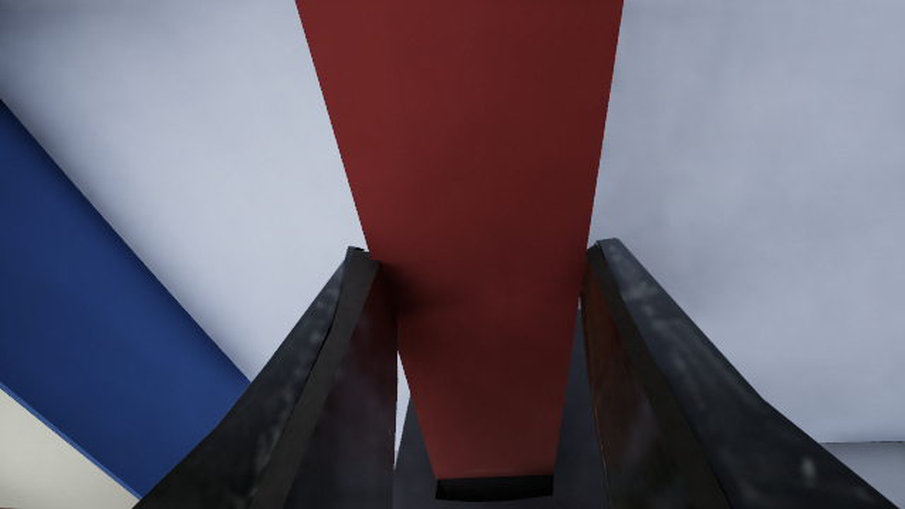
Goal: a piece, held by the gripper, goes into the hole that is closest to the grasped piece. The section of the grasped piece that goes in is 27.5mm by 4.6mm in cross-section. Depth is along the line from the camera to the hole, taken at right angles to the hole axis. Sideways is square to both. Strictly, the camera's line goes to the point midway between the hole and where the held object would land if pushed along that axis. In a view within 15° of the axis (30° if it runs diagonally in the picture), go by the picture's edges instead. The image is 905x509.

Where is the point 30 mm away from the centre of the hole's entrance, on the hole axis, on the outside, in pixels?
(457, 417)
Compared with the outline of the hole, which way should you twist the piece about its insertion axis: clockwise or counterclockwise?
Twist it clockwise.
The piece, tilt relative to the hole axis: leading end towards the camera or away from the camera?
away
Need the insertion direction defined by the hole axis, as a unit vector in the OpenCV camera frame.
[0.29, 0.72, 0.62]
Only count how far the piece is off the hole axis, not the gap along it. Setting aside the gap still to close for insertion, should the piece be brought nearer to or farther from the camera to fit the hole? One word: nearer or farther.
farther
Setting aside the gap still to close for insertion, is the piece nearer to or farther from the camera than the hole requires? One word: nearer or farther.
nearer
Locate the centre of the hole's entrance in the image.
(493, 488)
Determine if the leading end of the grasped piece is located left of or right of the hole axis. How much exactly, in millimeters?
2.2 mm right
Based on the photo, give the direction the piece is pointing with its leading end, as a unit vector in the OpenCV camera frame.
[0.08, 0.59, 0.80]
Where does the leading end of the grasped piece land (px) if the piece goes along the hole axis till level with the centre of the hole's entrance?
(502, 487)
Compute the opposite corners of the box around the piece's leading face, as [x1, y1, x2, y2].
[435, 457, 553, 479]
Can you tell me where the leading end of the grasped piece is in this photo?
(493, 468)
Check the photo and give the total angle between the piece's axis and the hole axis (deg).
18
